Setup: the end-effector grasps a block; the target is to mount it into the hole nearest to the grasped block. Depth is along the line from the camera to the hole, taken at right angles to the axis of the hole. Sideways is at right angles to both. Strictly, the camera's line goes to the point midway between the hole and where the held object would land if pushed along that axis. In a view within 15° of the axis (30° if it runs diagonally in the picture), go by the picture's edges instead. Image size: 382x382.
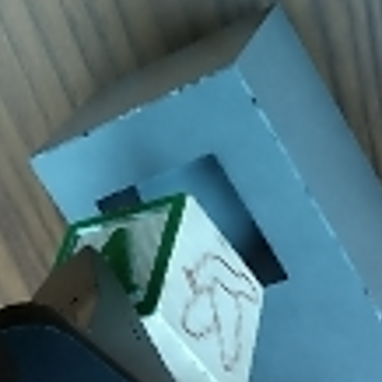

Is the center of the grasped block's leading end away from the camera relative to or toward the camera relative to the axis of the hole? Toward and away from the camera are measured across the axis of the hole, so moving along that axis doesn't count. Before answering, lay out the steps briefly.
Leading end at (166, 255), hole at (189, 239)
Gap along the axis ≈ 22.4 mm
Pushed straight in, it lands at (198, 201)
Its miss has a component of 37.0 px toward the camera
Scale that way ≈ 3.63 px/mm
Offset = 37.0 / 3.63 = 10.2 mm
=> Toward
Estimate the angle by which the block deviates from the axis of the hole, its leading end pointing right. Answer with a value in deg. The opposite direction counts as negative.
-12
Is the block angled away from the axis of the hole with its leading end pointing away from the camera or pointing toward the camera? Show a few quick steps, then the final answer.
Leading end at (166, 255)
10 mm back along its center line: (155, 293)
If it were straight, that would be at (150, 282)
The difference has a component of 8.4 px away from the camera
At about 3.96 px/mm, that's 8.4 / 3.96 = 2.1 mm
Its rear end leans asin(2.1 / 10) = 12° that way, so its leading end points toward the camera
=> Toward
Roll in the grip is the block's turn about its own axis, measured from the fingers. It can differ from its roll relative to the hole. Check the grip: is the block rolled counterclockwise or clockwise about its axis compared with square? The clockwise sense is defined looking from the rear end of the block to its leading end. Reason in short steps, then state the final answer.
Across its leading end, its midline runs from (108, 269) to (229, 239)
Square in the fingers, that would run from (116, 277) to (221, 230)
So it's rolled about 11° clockwise
=> Clockwise
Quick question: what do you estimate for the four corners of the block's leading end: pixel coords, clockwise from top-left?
(67, 222), (189, 188), (266, 287), (146, 312)
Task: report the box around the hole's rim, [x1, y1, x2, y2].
[93, 151, 289, 318]
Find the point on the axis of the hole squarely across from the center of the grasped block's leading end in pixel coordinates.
(157, 294)
